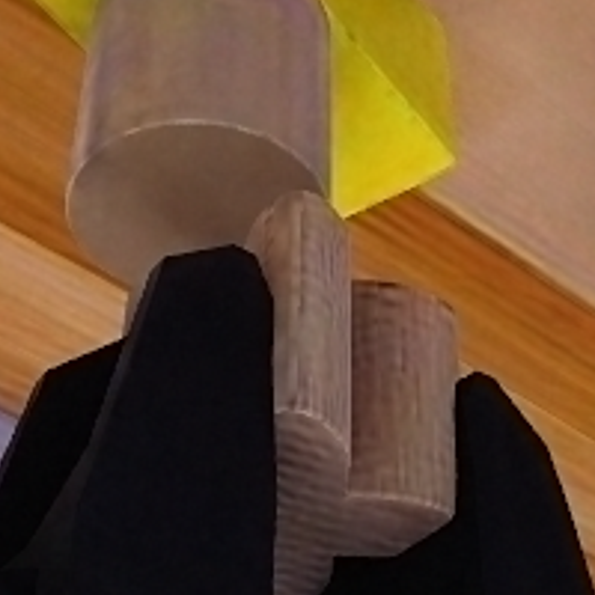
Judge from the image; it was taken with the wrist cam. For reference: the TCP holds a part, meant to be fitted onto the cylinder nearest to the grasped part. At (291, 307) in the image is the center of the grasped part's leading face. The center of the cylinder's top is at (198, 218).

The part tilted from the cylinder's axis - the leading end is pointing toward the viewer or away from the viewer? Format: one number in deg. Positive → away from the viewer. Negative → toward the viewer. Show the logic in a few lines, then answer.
Leading end at (291, 307)
20 mm back along its center line: (284, 479)
If it were straight, that would be at (287, 477)
The difference has a component of 1.4 px away from the viewer
At about 6.25 px/mm, that's 1.4 / 6.25 = 0.2 mm
Its tail end leans asin(0.2 / 20) = 1° that way, so its leading end points toward the viewer
Answer: -1
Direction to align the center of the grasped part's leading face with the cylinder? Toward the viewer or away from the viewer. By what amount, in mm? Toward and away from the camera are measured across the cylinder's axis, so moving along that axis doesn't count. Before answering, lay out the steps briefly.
Leading end at (291, 307), cylinder at (198, 218)
Gap along the axis ≈ 15.7 mm
Pushed straight on, it lands at (293, 193)
Its miss has a component of 30.0 px toward the viewer
Scale that way ≈ 6.47 px/mm
Offset = 30.0 / 6.47 = 4.6 mm
Answer: away, 4.6 mm
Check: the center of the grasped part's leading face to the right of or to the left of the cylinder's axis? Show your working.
Leading end at (291, 307), cylinder at (198, 218)
Gap along the axis ≈ 15.7 mm
Pushed straight on, it lands at (293, 193)
Its miss has a component of 93.7 px to the right
Scale that way ≈ 9.42 px/mm
Offset = 93.7 / 9.42 = 9.9 mm
Answer: right
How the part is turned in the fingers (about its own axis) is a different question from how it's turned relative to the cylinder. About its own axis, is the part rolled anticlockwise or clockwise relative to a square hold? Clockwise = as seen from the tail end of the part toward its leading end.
clockwise
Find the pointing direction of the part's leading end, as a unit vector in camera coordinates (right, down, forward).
[0.03, -0.74, 0.67]
